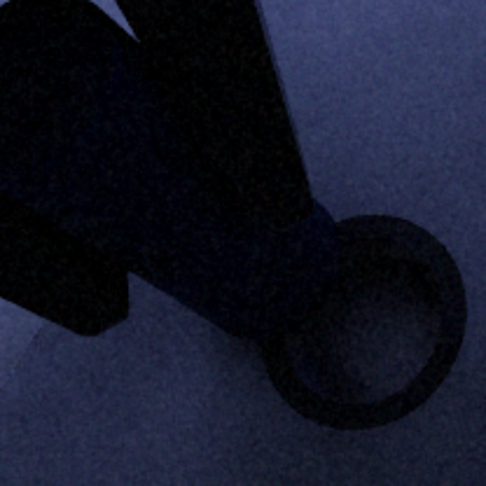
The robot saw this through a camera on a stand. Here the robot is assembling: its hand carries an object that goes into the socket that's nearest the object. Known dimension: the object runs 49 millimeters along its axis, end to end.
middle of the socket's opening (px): (361, 319)
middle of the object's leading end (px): (269, 264)
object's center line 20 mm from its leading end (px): (185, 201)
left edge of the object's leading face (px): (197, 270)
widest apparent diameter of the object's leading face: 160 px
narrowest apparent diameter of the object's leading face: 136 px
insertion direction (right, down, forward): [0.27, 0.40, 0.88]
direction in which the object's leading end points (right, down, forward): [0.26, 0.42, 0.87]
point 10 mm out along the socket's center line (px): (325, 293)
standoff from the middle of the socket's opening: 2 mm
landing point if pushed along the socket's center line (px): (276, 268)
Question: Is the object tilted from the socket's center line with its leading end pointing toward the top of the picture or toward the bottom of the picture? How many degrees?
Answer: down, 1 deg
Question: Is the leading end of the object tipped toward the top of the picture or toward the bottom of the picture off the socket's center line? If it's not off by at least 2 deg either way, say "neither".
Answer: neither
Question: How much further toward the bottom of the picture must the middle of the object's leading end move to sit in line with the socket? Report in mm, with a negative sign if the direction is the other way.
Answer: 6
